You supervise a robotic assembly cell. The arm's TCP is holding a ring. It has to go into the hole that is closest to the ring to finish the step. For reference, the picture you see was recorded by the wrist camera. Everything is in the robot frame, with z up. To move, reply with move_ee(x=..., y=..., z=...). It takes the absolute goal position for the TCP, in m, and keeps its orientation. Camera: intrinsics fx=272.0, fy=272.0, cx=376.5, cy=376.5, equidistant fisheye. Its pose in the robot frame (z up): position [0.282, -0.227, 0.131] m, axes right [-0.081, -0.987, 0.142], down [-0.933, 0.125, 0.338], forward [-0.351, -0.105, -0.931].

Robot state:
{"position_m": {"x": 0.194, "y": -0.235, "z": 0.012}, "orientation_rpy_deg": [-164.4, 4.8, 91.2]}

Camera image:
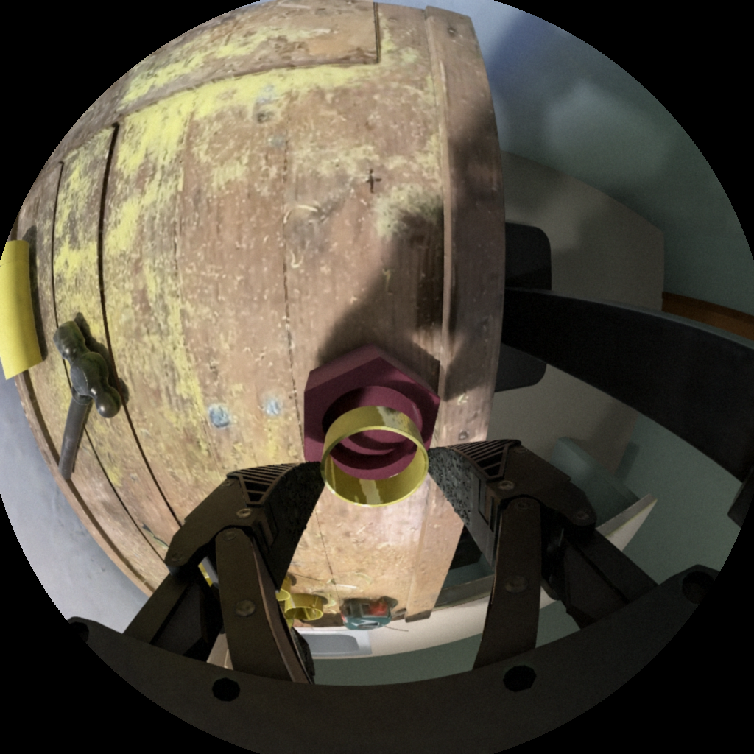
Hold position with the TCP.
move_ee(x=0.194, y=-0.235, z=0.012)
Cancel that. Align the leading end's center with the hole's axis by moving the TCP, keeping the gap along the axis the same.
move_ee(x=0.196, y=-0.236, z=0.012)
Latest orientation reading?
[-164.4, 4.8, 91.2]
